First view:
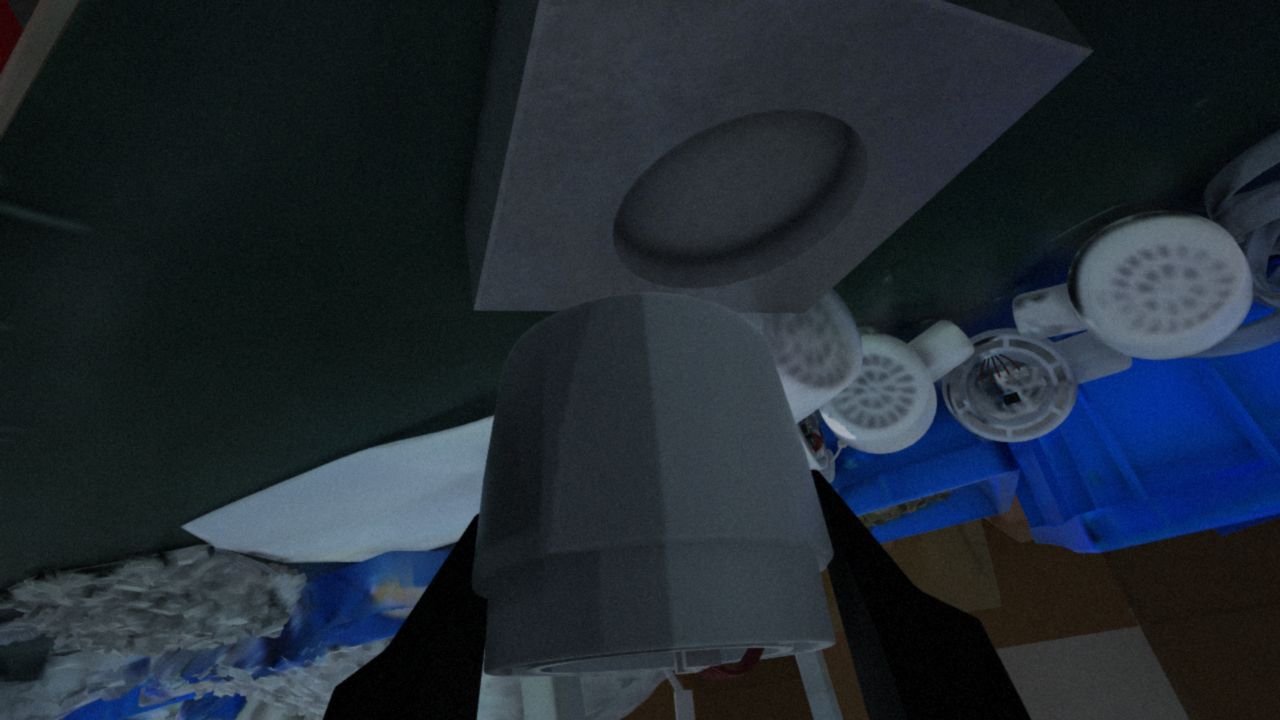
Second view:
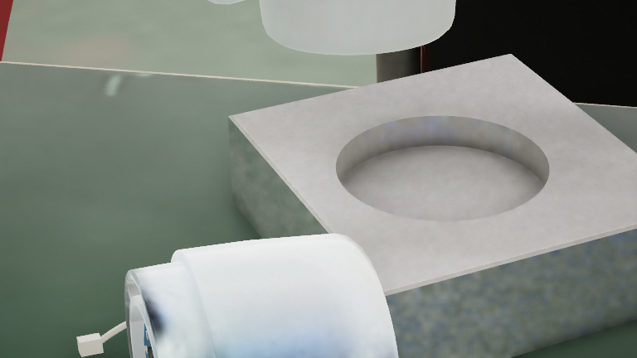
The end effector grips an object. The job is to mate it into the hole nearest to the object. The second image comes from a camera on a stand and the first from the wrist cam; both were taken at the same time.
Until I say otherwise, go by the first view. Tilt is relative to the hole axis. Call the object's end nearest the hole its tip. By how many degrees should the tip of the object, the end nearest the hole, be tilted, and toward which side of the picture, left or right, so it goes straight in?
6° to the left

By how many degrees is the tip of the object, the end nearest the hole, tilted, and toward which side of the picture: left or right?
6° to the right

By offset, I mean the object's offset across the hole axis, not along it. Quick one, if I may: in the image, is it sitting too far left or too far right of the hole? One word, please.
left

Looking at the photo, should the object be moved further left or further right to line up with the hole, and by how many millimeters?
Further right, 30.8 mm

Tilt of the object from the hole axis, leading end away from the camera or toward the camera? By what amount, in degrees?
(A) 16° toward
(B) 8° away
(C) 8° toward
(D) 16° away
B

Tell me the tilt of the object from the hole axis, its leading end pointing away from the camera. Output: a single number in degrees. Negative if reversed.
8
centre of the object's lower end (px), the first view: (636, 363)
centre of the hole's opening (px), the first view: (738, 216)
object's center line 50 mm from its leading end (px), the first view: (657, 624)
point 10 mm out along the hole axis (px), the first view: (751, 250)
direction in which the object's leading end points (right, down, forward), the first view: [-0.07, -0.85, 0.51]
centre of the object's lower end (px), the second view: (359, 32)
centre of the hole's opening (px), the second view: (442, 165)
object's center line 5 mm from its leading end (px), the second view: (358, 15)
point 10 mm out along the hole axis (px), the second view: (442, 134)
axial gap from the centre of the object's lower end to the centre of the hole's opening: 31.8 mm
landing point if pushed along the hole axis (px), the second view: (359, 130)
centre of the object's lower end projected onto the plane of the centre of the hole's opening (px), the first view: (608, 241)

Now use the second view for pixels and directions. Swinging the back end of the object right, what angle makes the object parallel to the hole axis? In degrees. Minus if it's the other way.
2

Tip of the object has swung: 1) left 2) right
2
